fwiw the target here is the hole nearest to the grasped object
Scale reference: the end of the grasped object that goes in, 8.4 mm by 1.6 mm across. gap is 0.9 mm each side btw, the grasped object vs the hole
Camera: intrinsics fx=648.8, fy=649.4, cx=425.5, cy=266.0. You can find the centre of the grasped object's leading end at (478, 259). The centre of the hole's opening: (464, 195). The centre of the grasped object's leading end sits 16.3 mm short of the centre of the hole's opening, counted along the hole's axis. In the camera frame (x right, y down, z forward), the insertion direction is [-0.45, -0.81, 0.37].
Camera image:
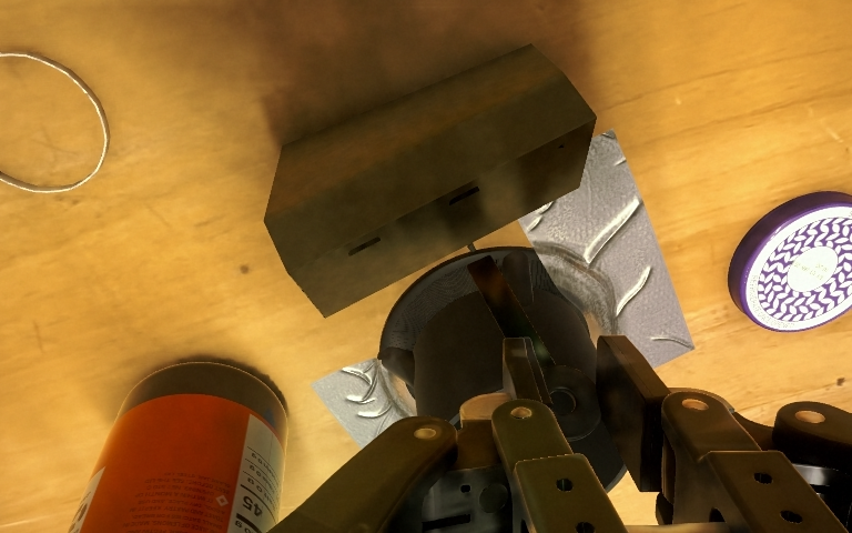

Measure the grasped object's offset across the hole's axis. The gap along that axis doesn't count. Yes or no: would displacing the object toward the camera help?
Yes

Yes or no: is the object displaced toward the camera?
No

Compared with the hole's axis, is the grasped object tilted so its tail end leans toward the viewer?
Yes

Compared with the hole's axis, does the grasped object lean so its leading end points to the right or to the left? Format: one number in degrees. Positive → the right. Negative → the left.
0.1

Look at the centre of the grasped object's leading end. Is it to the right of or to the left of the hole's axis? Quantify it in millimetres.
Left, 6.4 mm
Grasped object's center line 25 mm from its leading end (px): (520, 330)
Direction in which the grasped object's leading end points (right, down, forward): [-0.43, -0.79, 0.44]
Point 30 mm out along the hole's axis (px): (516, 279)
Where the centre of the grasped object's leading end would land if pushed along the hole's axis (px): (452, 216)
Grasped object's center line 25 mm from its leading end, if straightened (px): (521, 332)
